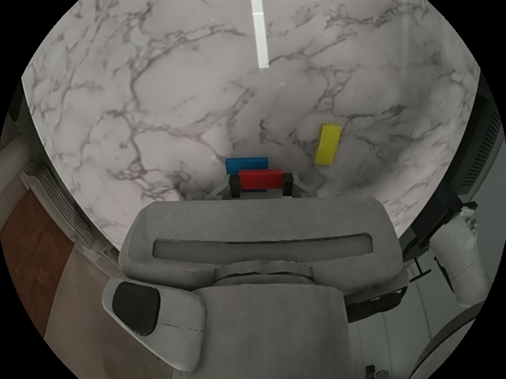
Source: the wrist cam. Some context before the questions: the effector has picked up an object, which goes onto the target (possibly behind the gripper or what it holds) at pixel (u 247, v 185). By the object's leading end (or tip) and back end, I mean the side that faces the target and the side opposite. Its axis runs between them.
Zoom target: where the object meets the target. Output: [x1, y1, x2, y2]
[180, 100, 300, 220]
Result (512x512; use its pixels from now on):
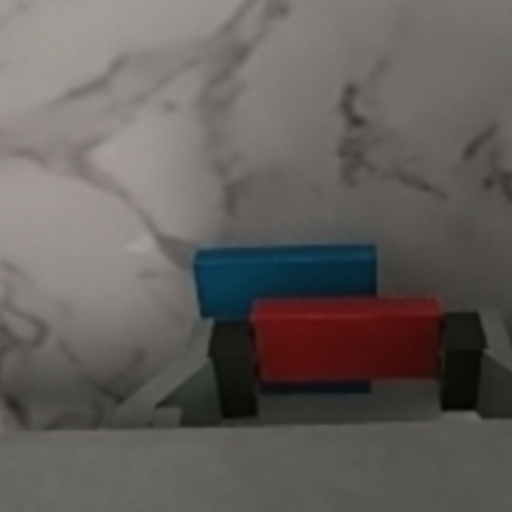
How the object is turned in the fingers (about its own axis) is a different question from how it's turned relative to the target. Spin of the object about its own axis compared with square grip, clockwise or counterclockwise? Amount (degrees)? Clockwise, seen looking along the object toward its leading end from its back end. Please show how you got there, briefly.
Across its leading end, its midline runs from [256, 332] to [436, 328]
Square in the fingers, that would run from [256, 333] to [436, 327]
So it's rolled about 1° clockwise
Answer: clockwise, 1°
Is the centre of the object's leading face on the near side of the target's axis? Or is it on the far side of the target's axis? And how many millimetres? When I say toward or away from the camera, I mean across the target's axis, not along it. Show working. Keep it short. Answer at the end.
Leading end at [346, 330], target at [287, 367]
Gap along the axis ≈ 4.3 mm
Pushed straight on, it lands at [346, 319]
Its miss has a component of 49.0 px to the near side
Scale that way ≈ 3.11 px/mm
Offset = 49.0 / 3.11 = 15.8 mm
Answer: near side, 15.8 mm
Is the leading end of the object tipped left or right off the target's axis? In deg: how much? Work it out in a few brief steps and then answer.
Leading end at [346, 330]
10 mm back along its center line: [347, 357]
If it were straight, that would be at [347, 357]
The difference has a component of 0.2 px left
At about 4.38 px/mm, that's 0.2 / 4.38 = 0.0 mm
Its back end leans asin(0.0 / 10) = 0° that way
Answer: 0°
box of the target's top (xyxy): [198, 335, 373, 397]
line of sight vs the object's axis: 38°
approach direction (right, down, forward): [0.01, -0.67, 0.74]
